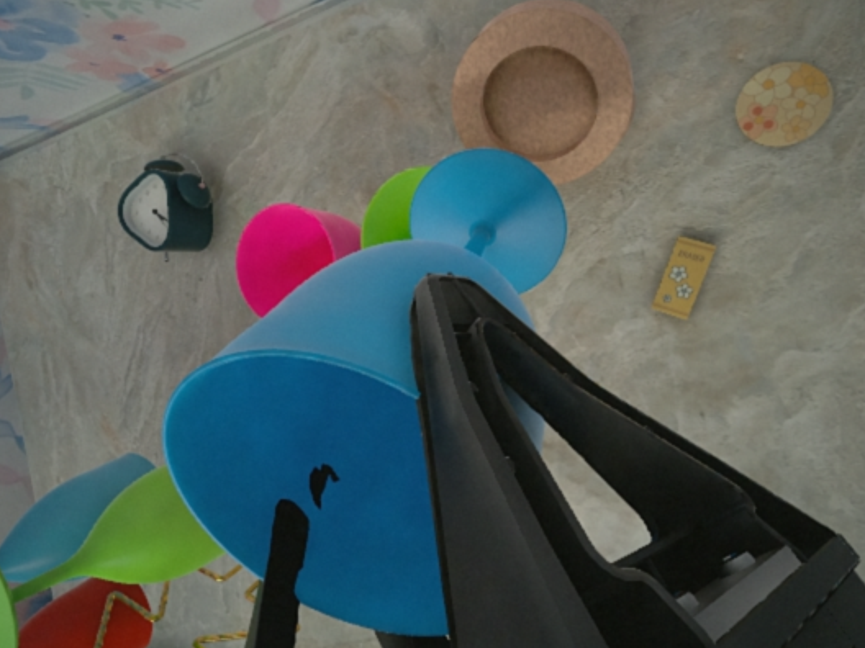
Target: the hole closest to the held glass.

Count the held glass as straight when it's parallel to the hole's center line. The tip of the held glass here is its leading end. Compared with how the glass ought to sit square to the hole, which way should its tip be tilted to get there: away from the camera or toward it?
Toward it
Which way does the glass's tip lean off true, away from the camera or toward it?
Away
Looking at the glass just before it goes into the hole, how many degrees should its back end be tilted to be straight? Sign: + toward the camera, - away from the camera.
-13°
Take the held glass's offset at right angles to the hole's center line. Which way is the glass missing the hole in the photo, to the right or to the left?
It's missing it to the left.
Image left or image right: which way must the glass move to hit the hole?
Image right
